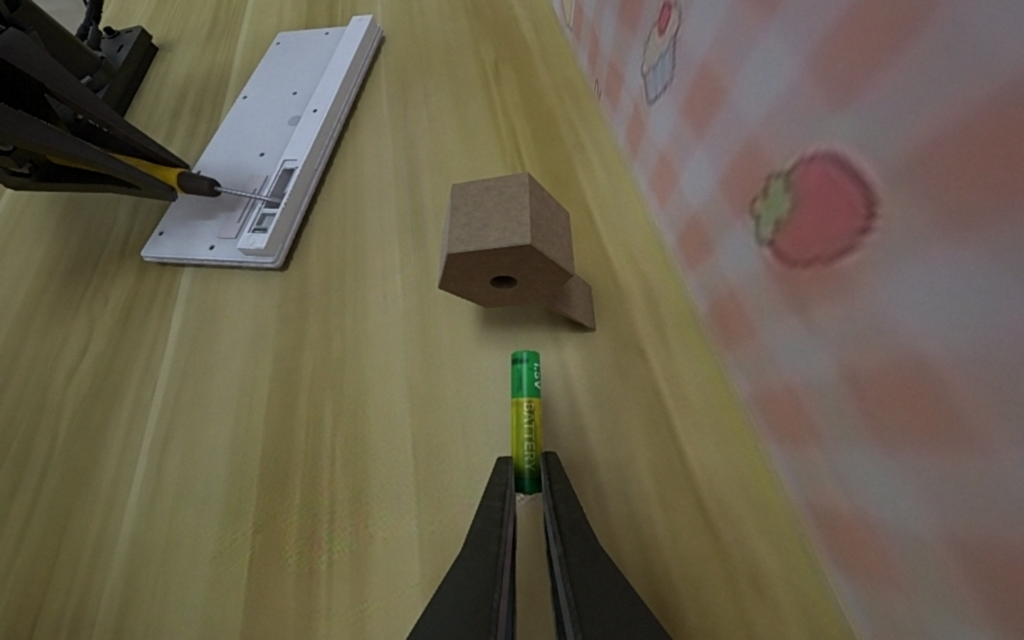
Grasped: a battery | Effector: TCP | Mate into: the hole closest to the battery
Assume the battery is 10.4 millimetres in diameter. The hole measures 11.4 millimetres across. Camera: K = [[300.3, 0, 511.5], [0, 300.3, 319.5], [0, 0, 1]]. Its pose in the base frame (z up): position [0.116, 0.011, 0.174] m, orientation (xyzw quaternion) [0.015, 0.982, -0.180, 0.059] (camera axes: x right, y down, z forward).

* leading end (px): (525, 353)
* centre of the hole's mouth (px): (503, 282)
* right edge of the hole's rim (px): (517, 282)
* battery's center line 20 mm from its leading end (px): (526, 411)
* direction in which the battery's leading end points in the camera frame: [0.00, -0.94, 0.34]
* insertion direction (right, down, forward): [-0.01, -0.94, 0.35]
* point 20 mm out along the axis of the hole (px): (503, 329)
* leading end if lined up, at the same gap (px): (503, 355)
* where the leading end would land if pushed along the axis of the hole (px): (523, 279)
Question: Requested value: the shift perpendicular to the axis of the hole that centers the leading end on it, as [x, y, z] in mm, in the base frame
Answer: [8.1, 0.0, -1.4]
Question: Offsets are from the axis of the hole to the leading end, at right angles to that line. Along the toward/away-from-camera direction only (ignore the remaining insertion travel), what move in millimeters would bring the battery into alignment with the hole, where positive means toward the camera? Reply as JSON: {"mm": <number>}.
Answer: {"mm": -2.2}
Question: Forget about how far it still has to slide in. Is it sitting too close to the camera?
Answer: Yes
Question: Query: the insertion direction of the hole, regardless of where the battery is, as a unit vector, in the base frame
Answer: [0.00, -1.00, 0.00]
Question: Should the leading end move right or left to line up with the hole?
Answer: left
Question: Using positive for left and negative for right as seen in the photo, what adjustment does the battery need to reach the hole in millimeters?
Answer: +7.9 mm
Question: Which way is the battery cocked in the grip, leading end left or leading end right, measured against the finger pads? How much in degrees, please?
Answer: 2° right
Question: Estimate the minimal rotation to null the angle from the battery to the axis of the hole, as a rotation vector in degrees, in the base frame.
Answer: [1, 0, 0]
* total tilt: 1°
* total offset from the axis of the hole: 8.2 mm
